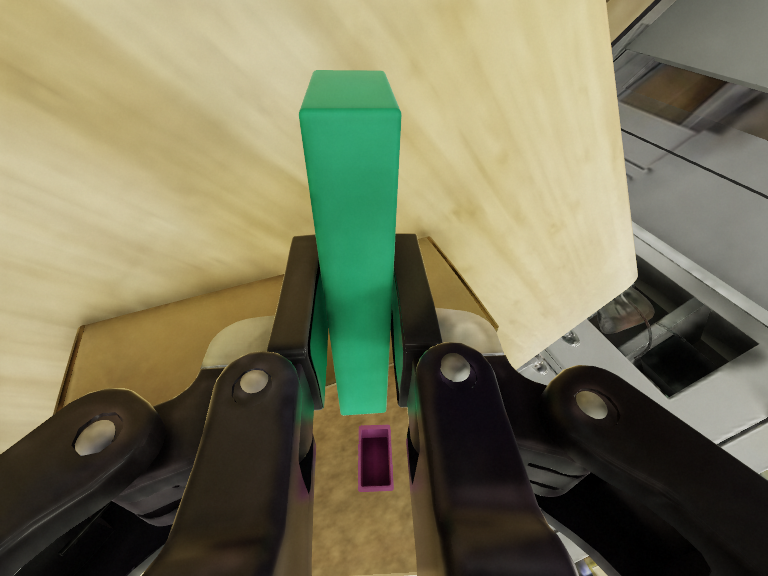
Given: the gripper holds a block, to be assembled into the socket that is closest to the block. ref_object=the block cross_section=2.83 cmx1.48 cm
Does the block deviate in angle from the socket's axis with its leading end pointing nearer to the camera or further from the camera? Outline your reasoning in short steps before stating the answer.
If it were straight, the block would be seen about 29° from end-on
It's seen about 32° from end-on
Its rear end leans 32 - 29 = 3° further from the camera, so its leading end points nearer to the camera
Answer: nearer

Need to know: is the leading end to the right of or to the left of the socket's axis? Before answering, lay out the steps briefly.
Leading end at (362, 376), socket at (375, 456)
Gap along the axis ≈ 91.3 mm
Pushed straight in, it lands at (365, 460)
Its miss has a component of 9.5 px to the left
Scale that way ≈ 1.82 px/mm
Offset = 9.5 / 1.82 = 5.2 mm
Answer: left

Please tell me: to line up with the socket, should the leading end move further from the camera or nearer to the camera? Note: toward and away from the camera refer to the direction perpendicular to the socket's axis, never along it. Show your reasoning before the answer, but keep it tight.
Leading end at (362, 376), socket at (375, 456)
Gap along the axis ≈ 91.3 mm
Pushed straight in, it lands at (365, 460)
Its miss has a component of 4.4 px nearer to the camera
Scale that way ≈ 1.94 px/mm
Offset = 4.4 / 1.94 = 2.3 mm
Answer: further

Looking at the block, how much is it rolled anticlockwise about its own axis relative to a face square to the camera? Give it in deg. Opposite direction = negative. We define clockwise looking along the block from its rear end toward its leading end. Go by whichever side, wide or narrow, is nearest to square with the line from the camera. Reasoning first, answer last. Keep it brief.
Across its leading end, its midline runs from (341, 378) to (383, 375)
Square to the camera, that would run from (341, 378) to (383, 375)
So it's rolled about 0°
Answer: 0

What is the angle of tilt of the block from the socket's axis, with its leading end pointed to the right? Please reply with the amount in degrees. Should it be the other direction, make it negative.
0

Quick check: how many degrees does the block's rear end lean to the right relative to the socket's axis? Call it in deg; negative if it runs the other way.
0

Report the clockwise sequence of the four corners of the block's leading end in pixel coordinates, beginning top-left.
(341, 345), (380, 343), (386, 413), (340, 416)

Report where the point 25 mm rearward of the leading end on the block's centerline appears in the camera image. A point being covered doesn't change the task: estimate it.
(360, 331)

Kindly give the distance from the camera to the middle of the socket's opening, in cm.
20.8 cm
